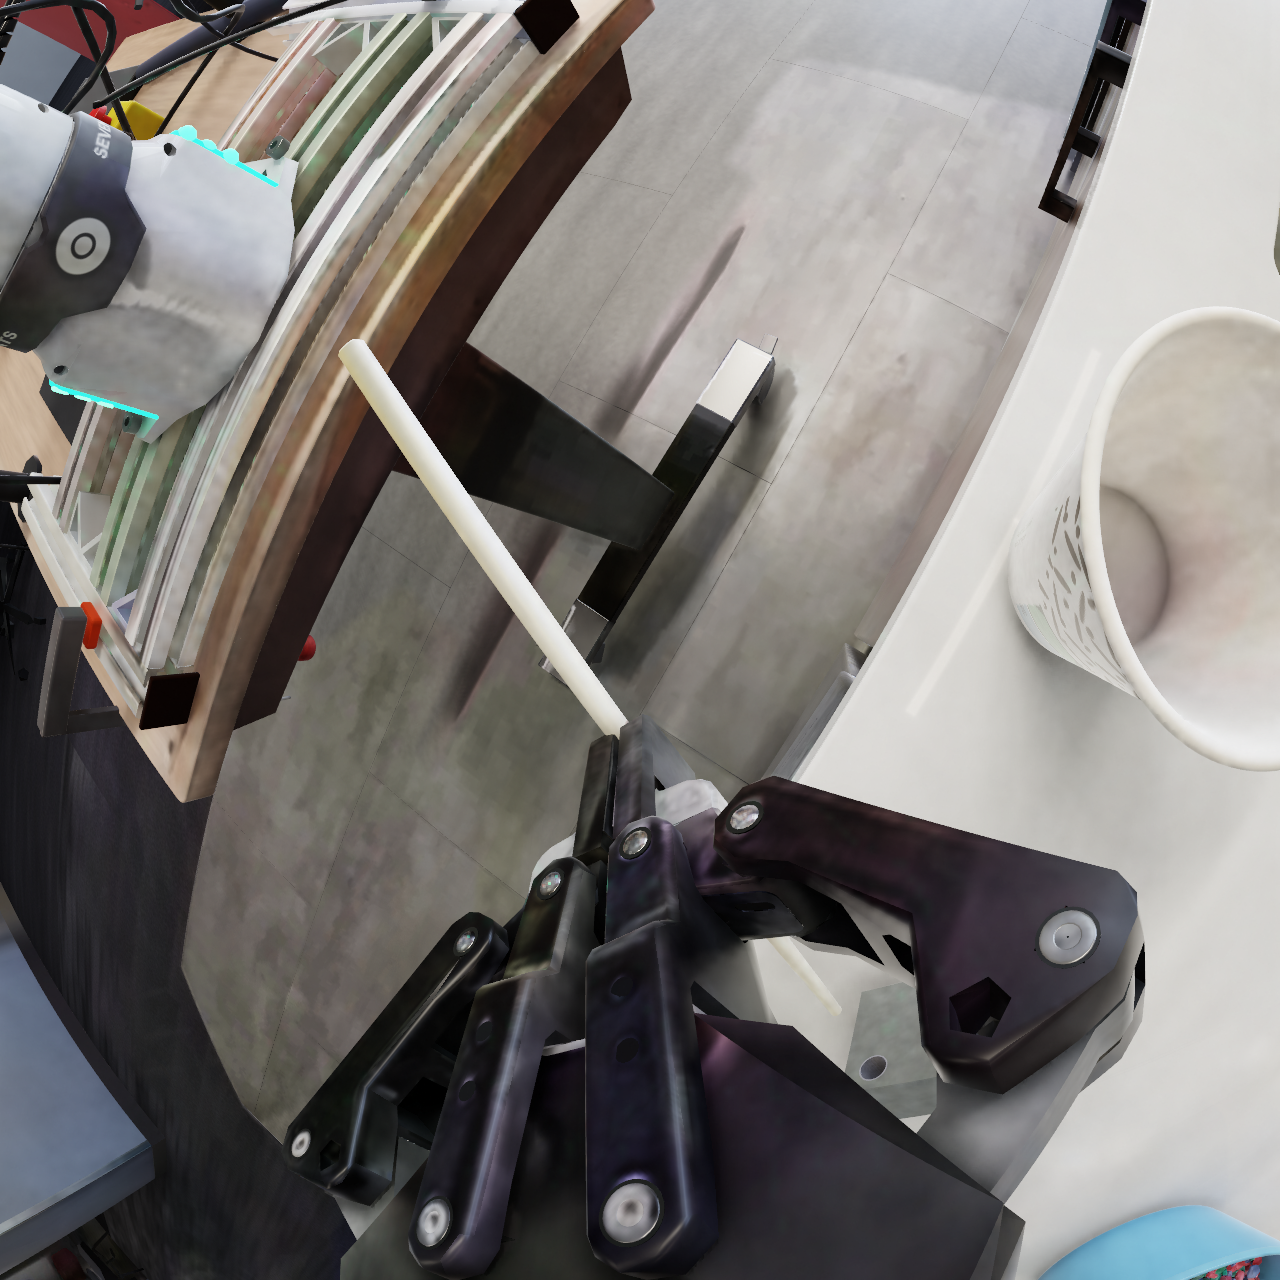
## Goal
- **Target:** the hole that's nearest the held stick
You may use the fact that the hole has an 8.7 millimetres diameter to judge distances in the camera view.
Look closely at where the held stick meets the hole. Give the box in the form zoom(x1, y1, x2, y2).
zoom(770, 950, 930, 1110)
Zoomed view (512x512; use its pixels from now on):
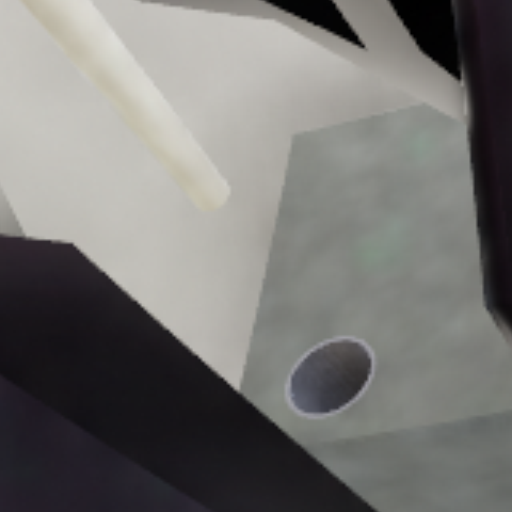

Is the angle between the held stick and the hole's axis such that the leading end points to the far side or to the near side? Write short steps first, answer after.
Leading end at (214, 198)
20 mm back along its center line: (127, 90)
If it were straight, that would be at (114, 76)
The difference has a component of 17.9 px to the near side
At about 6.74 px/mm, that's 17.9 / 6.74 = 2.7 mm
Its rear end leans asin(2.7 / 20) = 8° that way, so its leading end points to the far side
Answer: Far side

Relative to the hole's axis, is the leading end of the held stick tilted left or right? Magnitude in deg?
0°

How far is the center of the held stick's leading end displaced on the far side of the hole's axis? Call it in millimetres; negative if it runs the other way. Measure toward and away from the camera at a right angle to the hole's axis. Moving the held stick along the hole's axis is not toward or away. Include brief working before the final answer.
Leading end at (214, 198), hole at (330, 377)
Gap along the axis ≈ 23.6 mm
Pushed straight in, it lands at (318, 322)
Its miss has a component of 49.4 px to the far side
Scale that way ≈ 6.98 px/mm
Offset = 49.4 / 6.98 = 7.1 mm
Answer: 7.1

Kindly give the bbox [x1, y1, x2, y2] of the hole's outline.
[289, 340, 371, 414]

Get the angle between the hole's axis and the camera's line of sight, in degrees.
42

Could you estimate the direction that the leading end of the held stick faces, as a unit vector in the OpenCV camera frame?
[0.55, 0.80, 0.24]
